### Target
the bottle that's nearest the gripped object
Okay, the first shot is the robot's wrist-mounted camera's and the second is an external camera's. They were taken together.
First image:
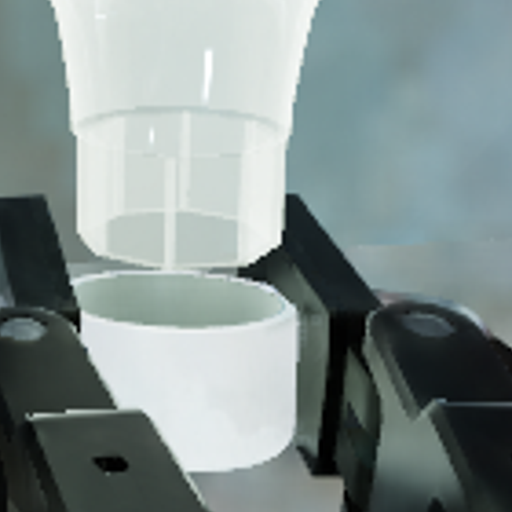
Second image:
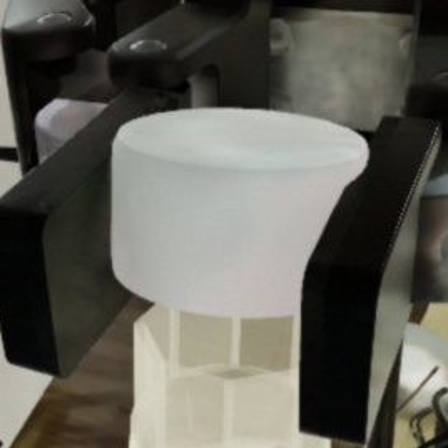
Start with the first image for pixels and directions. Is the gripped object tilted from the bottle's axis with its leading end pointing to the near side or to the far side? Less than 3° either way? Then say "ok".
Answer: Far side
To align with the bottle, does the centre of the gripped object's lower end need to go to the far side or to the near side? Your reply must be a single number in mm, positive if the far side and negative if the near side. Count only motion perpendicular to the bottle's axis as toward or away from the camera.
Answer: 2
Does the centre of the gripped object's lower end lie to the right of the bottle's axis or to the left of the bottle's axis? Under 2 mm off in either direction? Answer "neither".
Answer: neither
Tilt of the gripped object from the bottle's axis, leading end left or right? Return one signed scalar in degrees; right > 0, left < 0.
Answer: 0
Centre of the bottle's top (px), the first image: x=176, y=236
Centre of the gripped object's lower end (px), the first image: x=171, y=298
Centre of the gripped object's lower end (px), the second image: x=234, y=267
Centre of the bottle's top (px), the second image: x=234, y=329
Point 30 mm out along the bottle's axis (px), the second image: x=242, y=96
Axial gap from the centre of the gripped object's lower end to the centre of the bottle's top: 7 mm
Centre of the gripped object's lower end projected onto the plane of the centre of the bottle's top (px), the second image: x=233, y=319
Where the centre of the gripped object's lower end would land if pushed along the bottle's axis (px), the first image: x=173, y=242
